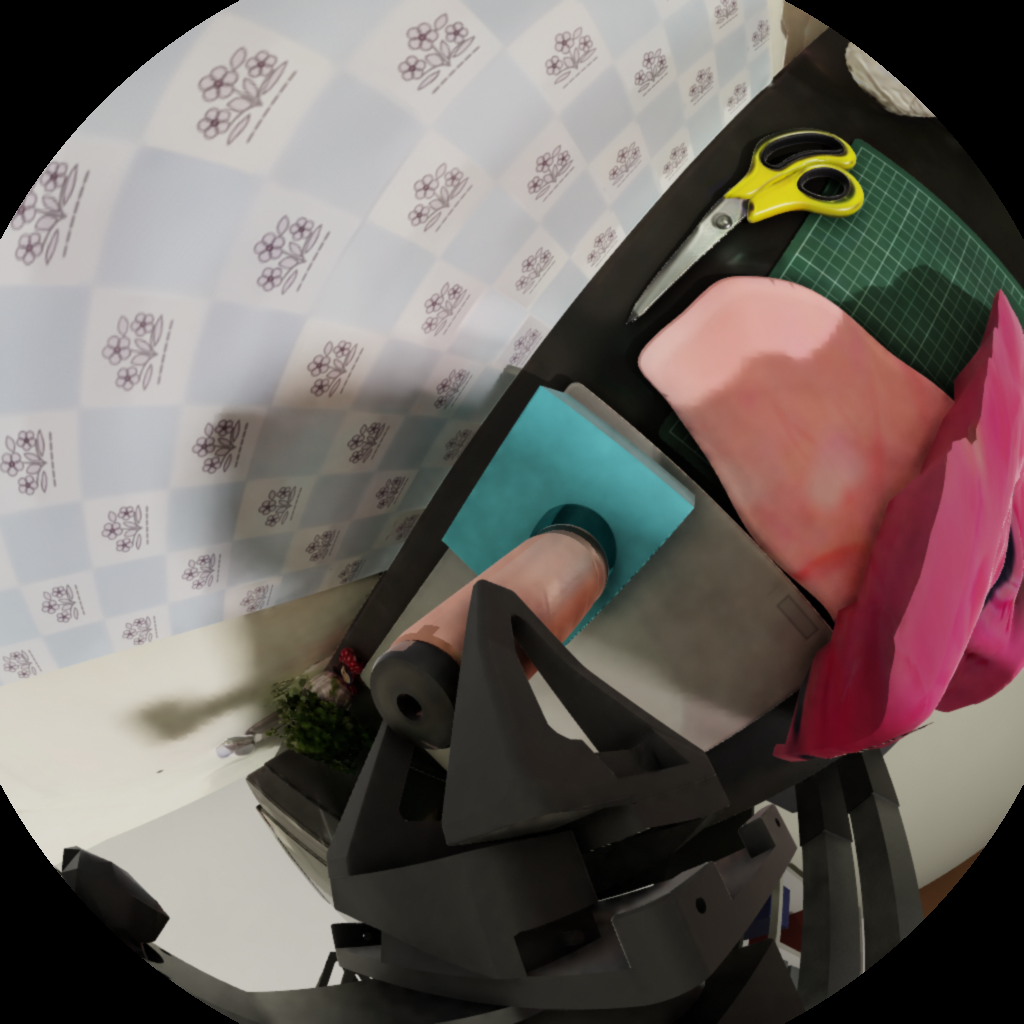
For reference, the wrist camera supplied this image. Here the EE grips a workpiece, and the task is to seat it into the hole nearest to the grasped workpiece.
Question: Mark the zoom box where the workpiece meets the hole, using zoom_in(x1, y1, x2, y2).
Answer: zoom_in(350, 430, 690, 770)
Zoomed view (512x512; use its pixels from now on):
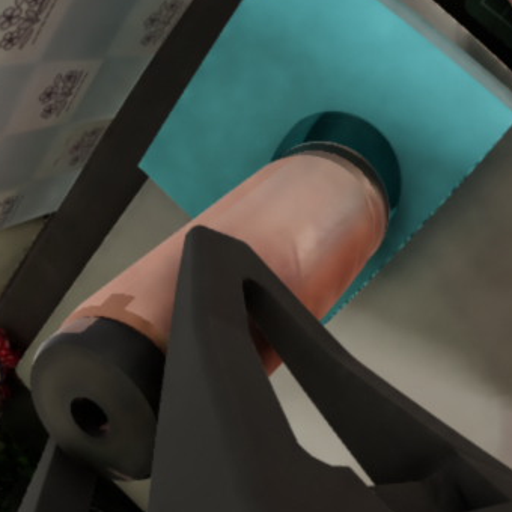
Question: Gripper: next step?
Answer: Shift the workpiece 0.8 mm right and 8.0 mm up in the image. Then push it straight in.
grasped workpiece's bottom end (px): (323, 208)
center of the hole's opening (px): (332, 181)
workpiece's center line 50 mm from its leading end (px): (264, 263)
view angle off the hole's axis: 24 degrees
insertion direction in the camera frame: [0.45, -0.17, 0.88]
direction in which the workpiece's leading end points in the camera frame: [0.43, -0.17, 0.88]
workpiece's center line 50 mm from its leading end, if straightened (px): (261, 262)
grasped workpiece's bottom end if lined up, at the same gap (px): (326, 186)
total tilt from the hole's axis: 1 degree
